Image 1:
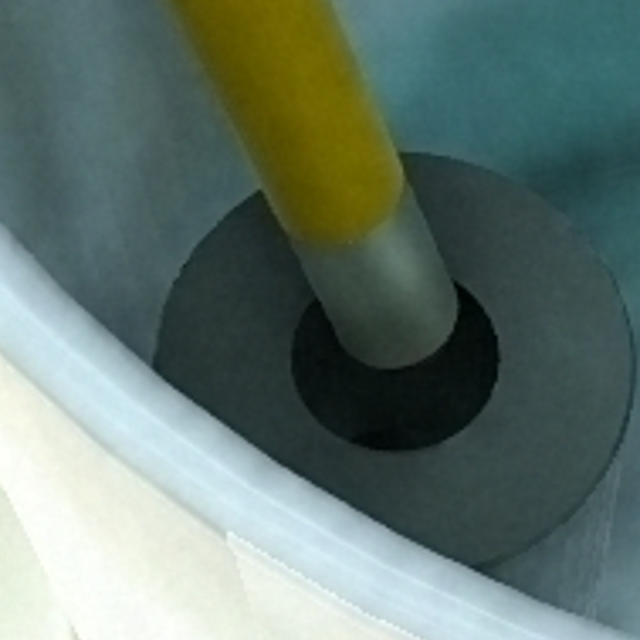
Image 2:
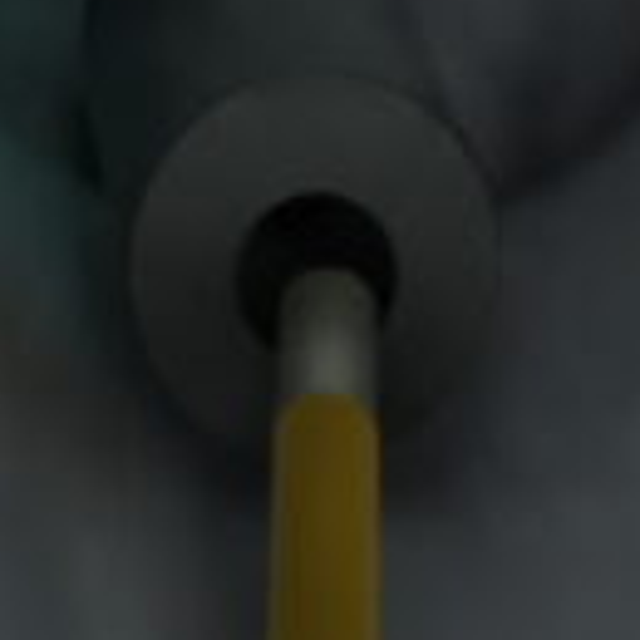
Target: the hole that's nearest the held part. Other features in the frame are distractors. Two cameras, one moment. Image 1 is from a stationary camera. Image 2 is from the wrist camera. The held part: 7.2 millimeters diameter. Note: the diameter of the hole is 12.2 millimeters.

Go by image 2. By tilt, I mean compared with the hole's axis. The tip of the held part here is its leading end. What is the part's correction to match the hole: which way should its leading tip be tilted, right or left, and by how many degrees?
Left, 12 degrees
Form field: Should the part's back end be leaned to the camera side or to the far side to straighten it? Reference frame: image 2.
The back end should be leaned 9° to the camera side.
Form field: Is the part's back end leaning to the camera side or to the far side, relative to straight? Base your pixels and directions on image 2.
The back end leans 9° to the far side.
